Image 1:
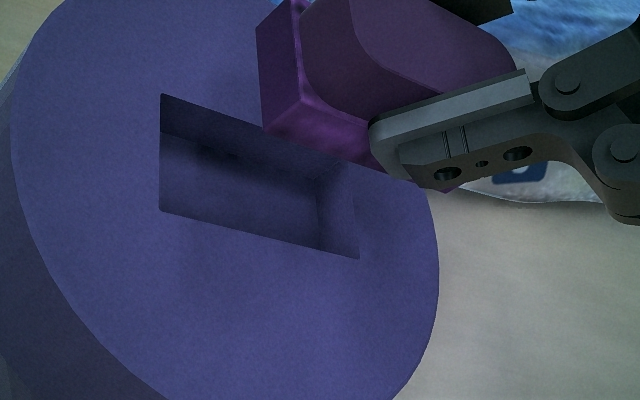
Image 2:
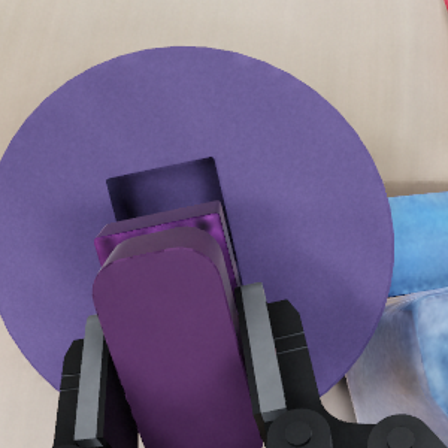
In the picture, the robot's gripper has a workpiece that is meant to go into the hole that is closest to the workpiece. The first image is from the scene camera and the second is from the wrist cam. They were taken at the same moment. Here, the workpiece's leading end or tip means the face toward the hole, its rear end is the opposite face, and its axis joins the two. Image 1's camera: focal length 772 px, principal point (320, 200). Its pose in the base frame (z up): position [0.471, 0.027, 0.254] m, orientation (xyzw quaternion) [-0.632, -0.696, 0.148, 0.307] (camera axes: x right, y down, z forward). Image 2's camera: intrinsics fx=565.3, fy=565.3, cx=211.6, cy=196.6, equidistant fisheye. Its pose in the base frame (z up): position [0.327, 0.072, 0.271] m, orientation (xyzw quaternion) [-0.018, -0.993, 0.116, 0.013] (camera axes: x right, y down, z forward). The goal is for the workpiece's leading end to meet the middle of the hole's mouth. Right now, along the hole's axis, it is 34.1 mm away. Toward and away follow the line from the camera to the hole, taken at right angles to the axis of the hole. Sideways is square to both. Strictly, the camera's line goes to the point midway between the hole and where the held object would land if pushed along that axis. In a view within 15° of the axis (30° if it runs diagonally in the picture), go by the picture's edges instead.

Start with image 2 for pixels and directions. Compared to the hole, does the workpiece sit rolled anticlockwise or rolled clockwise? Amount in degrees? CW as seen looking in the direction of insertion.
0.7 degrees anticlockwise
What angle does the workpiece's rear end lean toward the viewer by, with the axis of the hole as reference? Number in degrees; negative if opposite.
-0.2
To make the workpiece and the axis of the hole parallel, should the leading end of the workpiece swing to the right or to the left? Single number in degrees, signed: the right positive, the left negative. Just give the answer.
0.3
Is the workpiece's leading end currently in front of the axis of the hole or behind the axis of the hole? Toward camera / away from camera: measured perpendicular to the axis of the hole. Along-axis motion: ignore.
behind
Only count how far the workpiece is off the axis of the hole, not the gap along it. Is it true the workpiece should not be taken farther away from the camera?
Yes
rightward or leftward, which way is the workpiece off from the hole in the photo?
rightward
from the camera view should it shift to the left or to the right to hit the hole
to the left
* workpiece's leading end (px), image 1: (355, 115)
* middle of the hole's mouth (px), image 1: (265, 180)
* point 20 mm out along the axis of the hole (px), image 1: (308, 148)
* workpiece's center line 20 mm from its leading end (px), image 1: (408, 75)
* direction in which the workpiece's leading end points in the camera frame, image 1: [-0.63, 0.41, 0.66]
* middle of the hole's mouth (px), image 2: (183, 265)
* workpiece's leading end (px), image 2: (190, 318)
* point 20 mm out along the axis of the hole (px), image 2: (177, 286)
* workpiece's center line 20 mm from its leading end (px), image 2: (185, 351)
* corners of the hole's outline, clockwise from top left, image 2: (105, 179), (214, 155), (256, 344), (155, 362)
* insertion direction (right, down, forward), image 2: [0.04, -0.20, 0.98]
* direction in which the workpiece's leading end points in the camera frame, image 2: [0.03, -0.21, 0.98]
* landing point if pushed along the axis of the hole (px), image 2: (198, 276)
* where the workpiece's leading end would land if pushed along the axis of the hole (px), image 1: (278, 171)
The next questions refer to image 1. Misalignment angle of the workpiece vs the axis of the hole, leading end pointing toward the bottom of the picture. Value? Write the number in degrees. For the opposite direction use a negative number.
0.0
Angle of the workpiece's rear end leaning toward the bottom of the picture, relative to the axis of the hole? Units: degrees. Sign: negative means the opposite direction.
0.0
